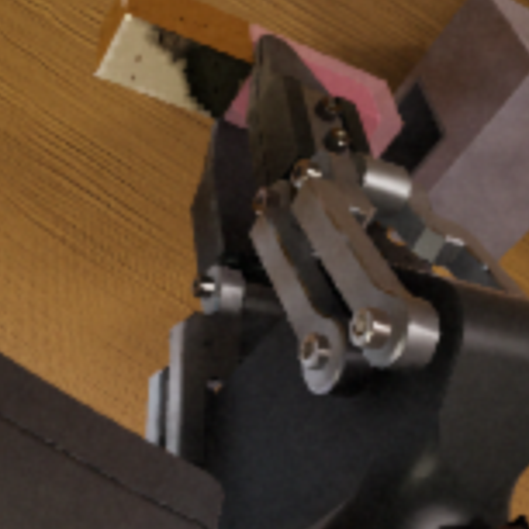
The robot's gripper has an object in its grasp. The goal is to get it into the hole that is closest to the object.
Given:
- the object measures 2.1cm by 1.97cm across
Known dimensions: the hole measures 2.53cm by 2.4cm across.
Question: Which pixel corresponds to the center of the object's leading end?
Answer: (376, 127)
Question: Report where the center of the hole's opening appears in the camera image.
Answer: (405, 137)
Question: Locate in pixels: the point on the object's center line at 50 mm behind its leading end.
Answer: (220, 65)
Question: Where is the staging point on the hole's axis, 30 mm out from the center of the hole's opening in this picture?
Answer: (318, 103)
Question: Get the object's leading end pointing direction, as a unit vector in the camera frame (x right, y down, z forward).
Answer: [0.84, 0.31, 0.45]
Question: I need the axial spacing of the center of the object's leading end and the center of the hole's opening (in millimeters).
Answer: 9.4 mm
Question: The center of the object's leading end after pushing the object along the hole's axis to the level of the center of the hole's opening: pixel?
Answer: (402, 137)
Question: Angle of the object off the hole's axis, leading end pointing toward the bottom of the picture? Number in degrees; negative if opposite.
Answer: +1
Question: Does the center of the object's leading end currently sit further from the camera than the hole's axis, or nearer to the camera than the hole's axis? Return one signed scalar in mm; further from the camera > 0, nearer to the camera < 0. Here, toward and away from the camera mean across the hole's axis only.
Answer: +1.5
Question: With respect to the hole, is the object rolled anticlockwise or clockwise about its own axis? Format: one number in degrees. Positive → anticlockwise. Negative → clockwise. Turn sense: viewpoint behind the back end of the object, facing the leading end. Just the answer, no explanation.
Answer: 0
